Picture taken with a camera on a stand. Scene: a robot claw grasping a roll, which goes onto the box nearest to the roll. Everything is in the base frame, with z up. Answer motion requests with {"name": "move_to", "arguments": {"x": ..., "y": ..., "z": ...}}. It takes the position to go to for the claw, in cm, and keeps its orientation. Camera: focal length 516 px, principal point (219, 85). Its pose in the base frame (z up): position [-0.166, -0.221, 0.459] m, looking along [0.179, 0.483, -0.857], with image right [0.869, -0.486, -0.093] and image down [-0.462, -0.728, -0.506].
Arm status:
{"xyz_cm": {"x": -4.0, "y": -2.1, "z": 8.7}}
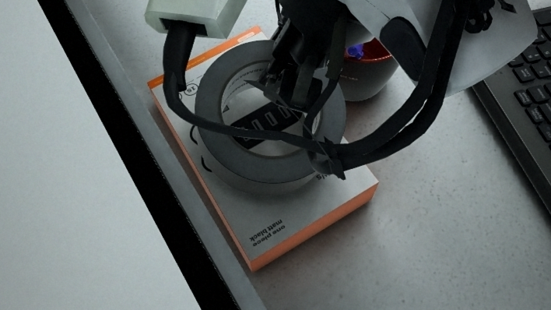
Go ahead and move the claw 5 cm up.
{"name": "move_to", "arguments": {"x": -4.0, "y": -2.1, "z": 13.7}}
